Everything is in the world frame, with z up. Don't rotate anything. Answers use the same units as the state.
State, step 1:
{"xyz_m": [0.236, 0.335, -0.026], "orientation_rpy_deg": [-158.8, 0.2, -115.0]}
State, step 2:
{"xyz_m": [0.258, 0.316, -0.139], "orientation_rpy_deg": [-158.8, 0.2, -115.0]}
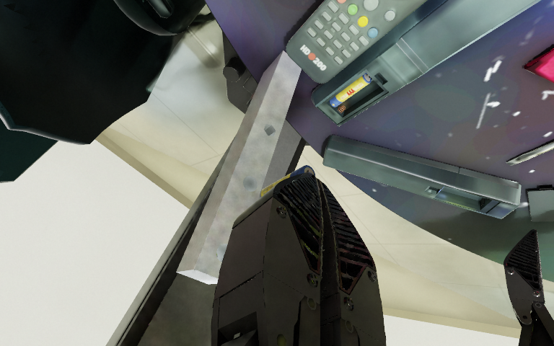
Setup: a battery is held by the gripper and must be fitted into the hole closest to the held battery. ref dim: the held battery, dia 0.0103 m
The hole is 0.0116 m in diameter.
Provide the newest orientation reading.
[-158.8, 0.2, -115.0]
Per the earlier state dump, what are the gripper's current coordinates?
[0.258, 0.316, -0.139]
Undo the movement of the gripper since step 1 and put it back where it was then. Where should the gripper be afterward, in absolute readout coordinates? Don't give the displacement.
[0.236, 0.335, -0.026]
